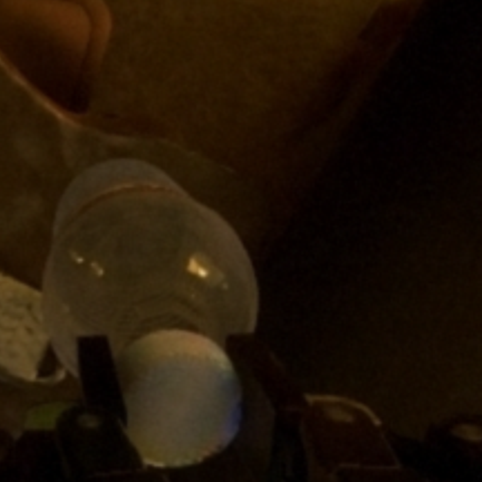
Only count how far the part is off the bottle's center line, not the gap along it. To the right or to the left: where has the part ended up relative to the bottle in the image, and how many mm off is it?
To the left, 1.9 mm
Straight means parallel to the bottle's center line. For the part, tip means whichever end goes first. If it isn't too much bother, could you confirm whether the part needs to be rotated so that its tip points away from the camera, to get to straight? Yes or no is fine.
Yes
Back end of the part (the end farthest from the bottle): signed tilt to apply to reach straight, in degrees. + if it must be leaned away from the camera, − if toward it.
-9°
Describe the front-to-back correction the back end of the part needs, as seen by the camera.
Leaning toward the camera
